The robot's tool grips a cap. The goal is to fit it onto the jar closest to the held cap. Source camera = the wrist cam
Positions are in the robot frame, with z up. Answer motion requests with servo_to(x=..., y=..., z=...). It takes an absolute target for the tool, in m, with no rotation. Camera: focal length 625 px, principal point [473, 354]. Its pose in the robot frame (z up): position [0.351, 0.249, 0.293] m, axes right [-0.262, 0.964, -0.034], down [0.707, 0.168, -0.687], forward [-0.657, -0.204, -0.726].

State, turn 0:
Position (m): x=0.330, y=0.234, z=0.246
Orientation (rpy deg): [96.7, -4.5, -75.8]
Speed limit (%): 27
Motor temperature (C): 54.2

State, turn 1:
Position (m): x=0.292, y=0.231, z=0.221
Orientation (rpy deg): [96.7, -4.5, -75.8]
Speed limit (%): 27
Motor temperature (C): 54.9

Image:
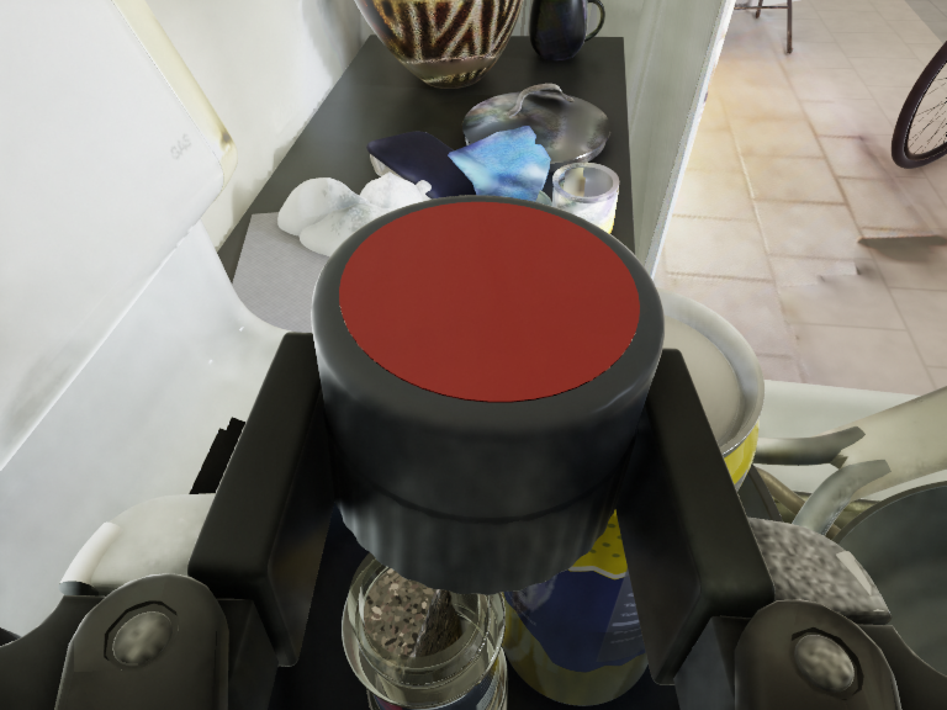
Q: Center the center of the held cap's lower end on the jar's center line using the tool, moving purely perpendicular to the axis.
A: servo_to(x=0.291, y=0.215, z=0.221)

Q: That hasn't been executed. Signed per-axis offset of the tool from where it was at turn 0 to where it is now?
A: x=-0.038, y=-0.003, z=-0.025

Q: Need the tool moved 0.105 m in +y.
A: servo_to(x=0.292, y=0.336, z=0.221)

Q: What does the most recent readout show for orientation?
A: [96.7, -4.5, -75.8]
